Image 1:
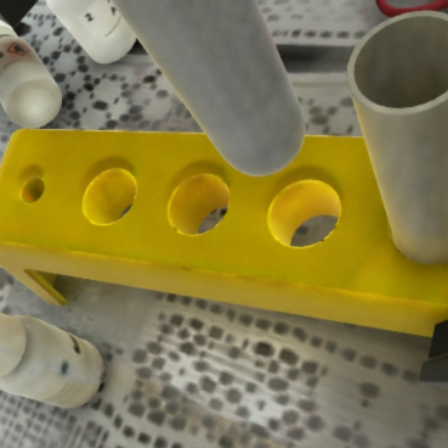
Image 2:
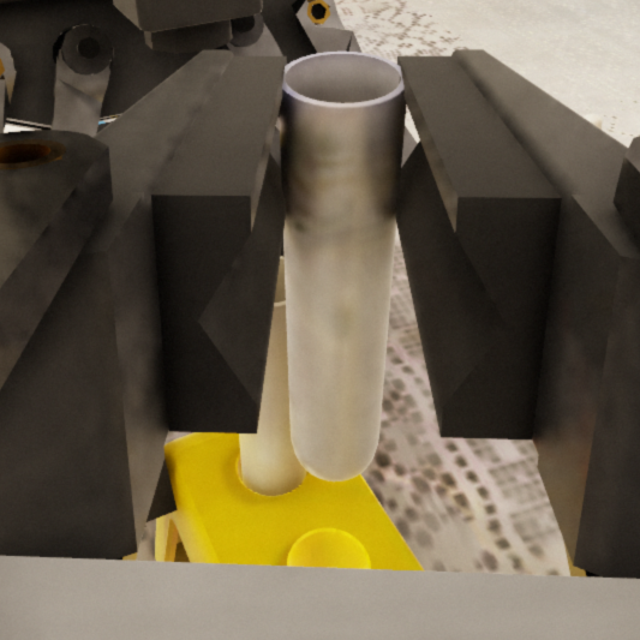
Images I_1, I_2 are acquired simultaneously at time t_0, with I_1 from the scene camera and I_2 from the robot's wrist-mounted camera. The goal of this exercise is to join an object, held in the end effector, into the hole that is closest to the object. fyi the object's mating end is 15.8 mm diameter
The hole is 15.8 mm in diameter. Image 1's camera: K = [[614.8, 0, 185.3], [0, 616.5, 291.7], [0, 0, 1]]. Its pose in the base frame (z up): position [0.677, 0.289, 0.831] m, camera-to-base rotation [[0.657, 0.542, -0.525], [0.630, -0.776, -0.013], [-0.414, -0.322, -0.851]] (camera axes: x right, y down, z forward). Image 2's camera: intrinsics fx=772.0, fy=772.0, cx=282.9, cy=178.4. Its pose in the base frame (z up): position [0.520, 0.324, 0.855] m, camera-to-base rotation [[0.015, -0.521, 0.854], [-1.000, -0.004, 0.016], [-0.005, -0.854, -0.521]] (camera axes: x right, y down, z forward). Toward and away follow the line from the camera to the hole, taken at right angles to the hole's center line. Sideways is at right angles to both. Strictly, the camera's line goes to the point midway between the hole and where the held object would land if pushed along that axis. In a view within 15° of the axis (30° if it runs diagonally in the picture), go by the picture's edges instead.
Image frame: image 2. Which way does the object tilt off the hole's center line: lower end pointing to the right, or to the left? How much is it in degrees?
right, 1°
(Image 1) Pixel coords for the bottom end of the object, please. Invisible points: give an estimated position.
[269, 148]
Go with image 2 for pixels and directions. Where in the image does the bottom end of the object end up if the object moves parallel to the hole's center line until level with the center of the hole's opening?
[329, 555]
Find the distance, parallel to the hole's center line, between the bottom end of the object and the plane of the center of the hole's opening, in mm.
30.5 mm
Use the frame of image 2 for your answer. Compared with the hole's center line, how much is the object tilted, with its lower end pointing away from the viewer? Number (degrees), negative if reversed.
1
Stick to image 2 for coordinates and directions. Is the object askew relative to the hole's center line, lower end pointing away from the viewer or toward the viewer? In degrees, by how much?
away, 1°
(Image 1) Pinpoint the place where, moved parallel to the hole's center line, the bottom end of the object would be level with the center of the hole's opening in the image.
[310, 219]
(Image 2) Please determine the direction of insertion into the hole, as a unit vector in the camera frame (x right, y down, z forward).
[0.01, 0.85, 0.52]
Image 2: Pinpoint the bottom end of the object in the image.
[334, 455]
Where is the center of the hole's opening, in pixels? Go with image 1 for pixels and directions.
[303, 213]
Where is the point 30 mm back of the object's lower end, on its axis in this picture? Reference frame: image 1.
[204, 32]
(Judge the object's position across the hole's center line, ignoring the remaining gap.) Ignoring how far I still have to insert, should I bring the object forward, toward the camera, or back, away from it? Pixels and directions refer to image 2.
I should bring it forward.
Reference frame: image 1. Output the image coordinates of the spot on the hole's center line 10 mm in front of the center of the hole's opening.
[291, 193]
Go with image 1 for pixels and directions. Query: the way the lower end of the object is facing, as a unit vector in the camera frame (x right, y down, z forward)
[0.42, 0.35, 0.84]
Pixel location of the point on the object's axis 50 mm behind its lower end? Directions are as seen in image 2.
[339, 236]
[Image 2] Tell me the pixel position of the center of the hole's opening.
[328, 566]
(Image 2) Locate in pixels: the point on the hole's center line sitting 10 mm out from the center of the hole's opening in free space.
[330, 535]
